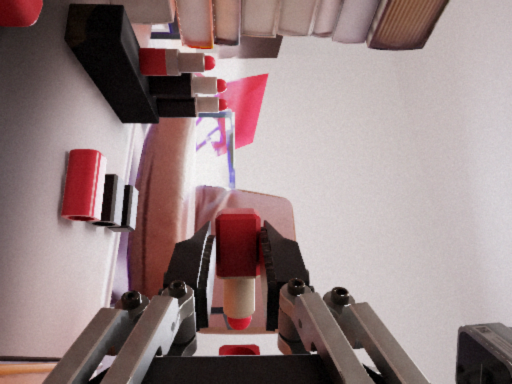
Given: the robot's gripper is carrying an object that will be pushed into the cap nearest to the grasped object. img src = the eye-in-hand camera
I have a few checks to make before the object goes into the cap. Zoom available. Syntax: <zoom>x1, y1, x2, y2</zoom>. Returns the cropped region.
<zoom>160, 204, 340, 384</zoom>
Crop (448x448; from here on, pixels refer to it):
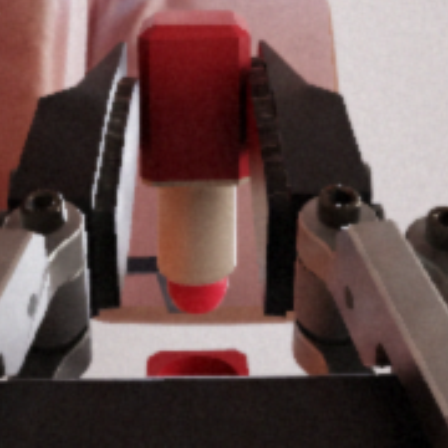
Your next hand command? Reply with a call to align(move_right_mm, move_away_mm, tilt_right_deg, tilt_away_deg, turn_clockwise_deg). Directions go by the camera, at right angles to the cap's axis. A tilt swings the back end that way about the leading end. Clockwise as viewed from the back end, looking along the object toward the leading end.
align(-0.1, -4.4, 0, -2, 0)
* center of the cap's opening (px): (197, 380)
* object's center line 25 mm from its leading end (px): (196, 189)
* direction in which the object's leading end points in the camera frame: [0.00, 0.99, 0.13]
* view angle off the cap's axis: 56 degrees
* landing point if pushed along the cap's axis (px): (197, 367)
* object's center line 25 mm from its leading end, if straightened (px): (197, 190)
